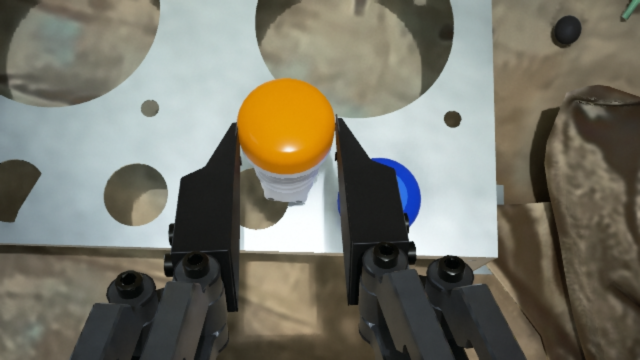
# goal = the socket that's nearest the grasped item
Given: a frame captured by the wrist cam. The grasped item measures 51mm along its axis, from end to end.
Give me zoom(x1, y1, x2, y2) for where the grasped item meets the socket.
zoom(180, 80, 380, 280)
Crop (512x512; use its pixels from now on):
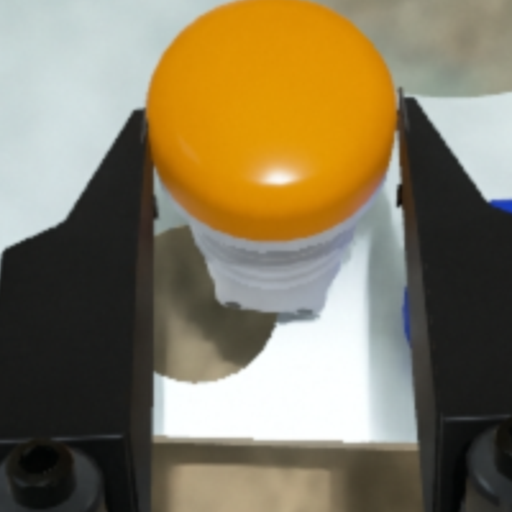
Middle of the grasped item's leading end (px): [274, 275]
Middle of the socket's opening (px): [197, 302]
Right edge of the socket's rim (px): [279, 303]
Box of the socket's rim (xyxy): [116, 223, 278, 383]
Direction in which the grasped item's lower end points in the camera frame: [-0.04, 0.40, 0.91]
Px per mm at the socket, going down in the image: 7.4
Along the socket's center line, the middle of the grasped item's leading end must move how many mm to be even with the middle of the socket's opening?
Unclear when looking along the axis: probably 0 to 25 mm. A side view would settle it.
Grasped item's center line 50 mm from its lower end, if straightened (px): [272, 185]
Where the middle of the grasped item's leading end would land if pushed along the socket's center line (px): [274, 280]
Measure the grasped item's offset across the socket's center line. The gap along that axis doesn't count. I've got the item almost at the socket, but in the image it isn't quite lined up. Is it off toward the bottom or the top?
top
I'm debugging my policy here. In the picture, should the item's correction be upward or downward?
Downward
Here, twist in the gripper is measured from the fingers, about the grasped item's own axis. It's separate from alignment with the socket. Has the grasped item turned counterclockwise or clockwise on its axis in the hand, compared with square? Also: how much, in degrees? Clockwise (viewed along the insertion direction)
Clockwise, 8°
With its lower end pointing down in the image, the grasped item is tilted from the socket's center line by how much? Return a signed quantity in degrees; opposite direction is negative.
12
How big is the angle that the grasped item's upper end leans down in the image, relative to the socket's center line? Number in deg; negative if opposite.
-12
